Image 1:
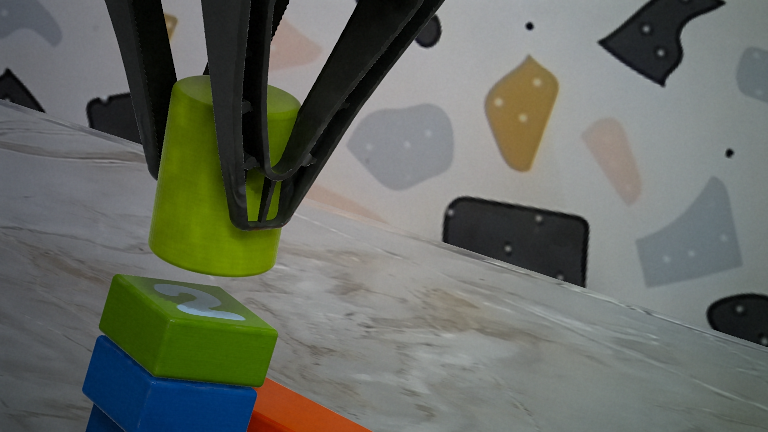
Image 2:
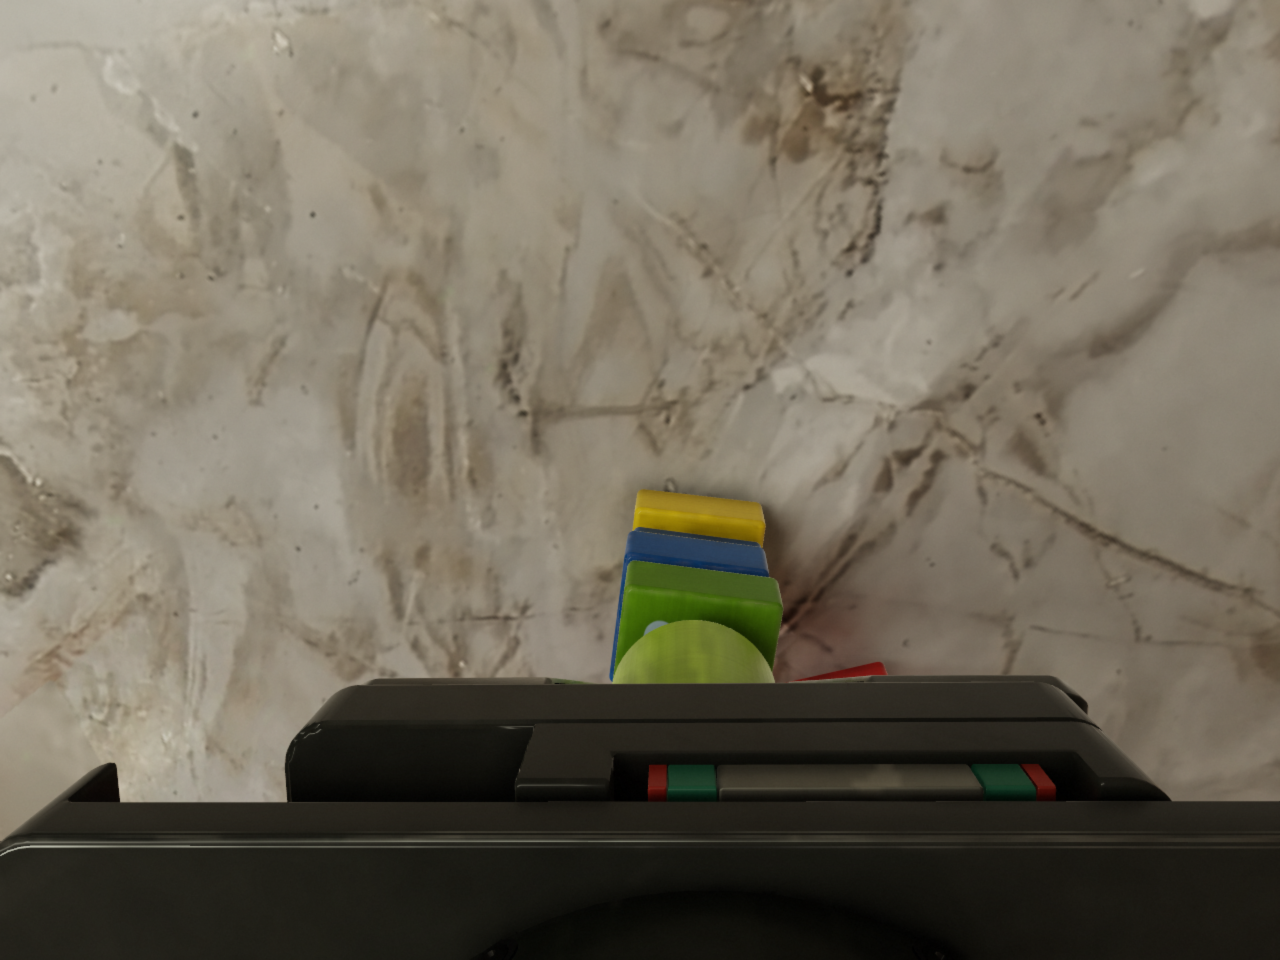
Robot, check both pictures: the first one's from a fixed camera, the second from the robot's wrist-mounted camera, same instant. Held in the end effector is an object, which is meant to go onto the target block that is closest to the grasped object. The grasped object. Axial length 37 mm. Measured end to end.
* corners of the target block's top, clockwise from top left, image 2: (623, 585), (783, 604), (760, 746), (608, 729)
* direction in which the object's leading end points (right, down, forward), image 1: [-0.17, 0.94, 0.30]
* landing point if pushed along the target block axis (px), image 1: (197, 301)
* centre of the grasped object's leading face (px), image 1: (211, 255)
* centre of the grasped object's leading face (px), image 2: (693, 698)
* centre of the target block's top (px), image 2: (693, 667)
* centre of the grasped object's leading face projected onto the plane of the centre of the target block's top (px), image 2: (693, 669)
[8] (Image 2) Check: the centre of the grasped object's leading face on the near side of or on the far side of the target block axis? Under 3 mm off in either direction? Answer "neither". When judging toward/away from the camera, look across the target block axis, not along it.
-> neither
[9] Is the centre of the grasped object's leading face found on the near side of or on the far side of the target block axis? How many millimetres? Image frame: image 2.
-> far side, 0.2 mm
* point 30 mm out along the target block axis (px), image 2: (695, 757)
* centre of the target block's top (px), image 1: (196, 301)
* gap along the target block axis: 10.9 mm
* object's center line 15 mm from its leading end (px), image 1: (221, 191)
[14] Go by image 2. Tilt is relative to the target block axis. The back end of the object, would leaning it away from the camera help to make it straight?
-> Yes
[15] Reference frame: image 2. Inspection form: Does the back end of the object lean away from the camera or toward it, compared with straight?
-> The back end leans 9° toward the camera.
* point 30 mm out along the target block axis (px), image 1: (234, 173)
